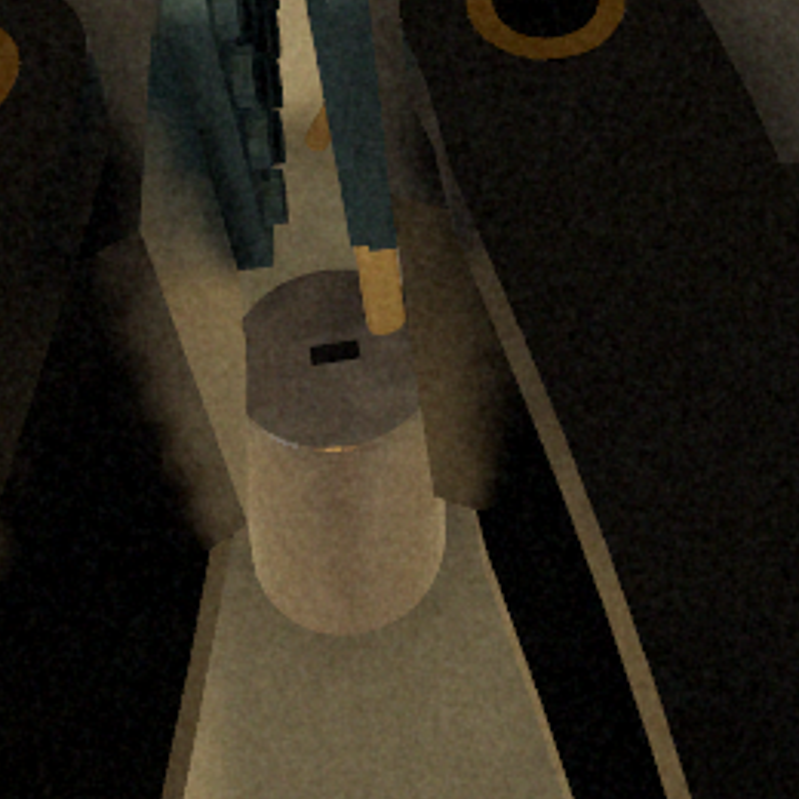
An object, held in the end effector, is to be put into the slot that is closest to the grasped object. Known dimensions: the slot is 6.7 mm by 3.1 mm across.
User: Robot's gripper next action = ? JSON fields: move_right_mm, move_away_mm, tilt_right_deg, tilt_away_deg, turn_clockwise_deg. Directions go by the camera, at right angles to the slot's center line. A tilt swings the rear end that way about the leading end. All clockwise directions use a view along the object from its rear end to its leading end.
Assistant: {"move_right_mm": -7.0, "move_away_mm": 7.0, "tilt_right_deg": 4, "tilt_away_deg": 1, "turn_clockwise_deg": 6}

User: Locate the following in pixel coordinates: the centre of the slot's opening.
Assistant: (334, 352)

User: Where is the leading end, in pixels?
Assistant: (387, 330)

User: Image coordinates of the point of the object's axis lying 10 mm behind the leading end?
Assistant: (379, 278)

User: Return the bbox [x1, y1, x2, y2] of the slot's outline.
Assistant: [309, 339, 361, 366]

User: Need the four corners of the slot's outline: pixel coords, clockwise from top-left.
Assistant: (309, 347), (357, 339), (361, 358), (311, 366)

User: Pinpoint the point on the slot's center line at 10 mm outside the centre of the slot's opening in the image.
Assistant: (331, 303)

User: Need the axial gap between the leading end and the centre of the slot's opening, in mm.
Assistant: 12.5 mm

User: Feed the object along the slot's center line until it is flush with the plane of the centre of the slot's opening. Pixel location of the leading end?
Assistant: (390, 392)

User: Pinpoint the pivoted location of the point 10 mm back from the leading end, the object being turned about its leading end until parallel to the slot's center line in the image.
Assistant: (385, 276)

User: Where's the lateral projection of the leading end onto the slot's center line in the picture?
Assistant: (330, 290)

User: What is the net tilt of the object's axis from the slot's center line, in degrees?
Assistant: 4°
